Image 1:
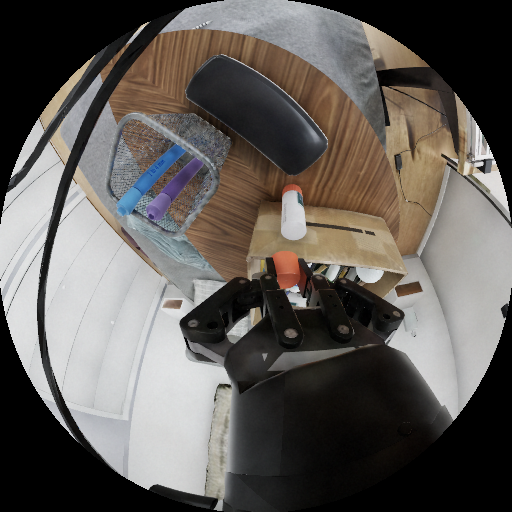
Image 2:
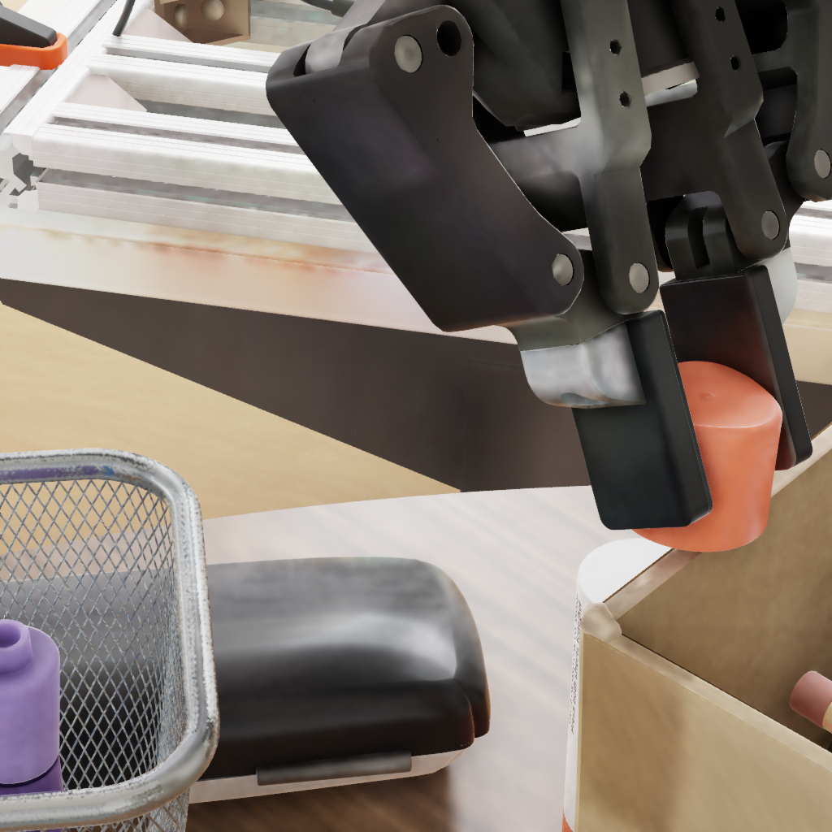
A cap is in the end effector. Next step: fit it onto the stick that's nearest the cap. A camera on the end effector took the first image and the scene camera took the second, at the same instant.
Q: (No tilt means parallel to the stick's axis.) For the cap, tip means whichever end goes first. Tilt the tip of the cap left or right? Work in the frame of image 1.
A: Right
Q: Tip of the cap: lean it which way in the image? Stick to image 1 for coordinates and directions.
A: Right
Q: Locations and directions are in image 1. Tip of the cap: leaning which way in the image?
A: Left
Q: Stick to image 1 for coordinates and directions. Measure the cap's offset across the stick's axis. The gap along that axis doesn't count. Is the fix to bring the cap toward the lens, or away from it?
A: Toward the lens, 13 mm.
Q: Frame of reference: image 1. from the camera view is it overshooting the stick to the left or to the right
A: to the left
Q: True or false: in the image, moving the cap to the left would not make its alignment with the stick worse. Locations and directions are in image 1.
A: False
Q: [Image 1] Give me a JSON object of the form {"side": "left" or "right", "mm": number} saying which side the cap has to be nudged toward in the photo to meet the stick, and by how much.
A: {"side": "right", "mm": 9}
